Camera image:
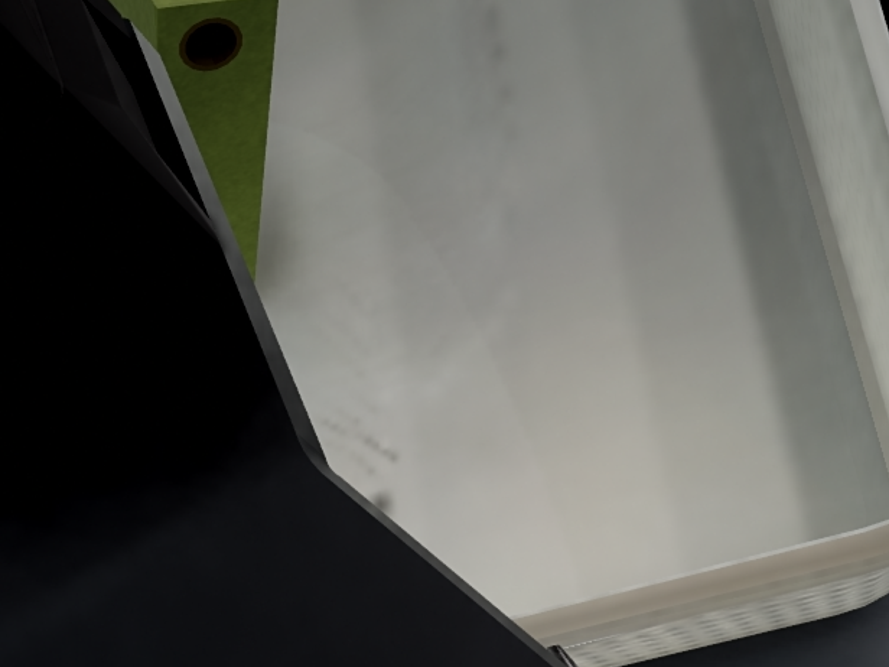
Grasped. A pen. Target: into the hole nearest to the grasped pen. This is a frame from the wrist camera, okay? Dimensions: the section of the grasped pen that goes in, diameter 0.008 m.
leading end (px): x=551, y=645
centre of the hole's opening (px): x=211, y=44
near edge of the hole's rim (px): x=200, y=26
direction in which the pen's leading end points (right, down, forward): [-0.46, -0.81, 0.35]
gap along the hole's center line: 120.3 mm
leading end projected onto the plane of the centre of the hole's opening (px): x=217, y=52
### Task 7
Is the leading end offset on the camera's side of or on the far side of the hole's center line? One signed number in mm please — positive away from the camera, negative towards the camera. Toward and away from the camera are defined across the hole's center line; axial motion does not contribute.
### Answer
2.0
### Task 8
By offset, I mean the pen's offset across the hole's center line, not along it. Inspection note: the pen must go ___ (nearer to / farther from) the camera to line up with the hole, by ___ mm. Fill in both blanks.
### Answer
Nearer to, 2.0 mm
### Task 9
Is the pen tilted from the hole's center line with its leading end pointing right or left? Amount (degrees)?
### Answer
right, 1 degree
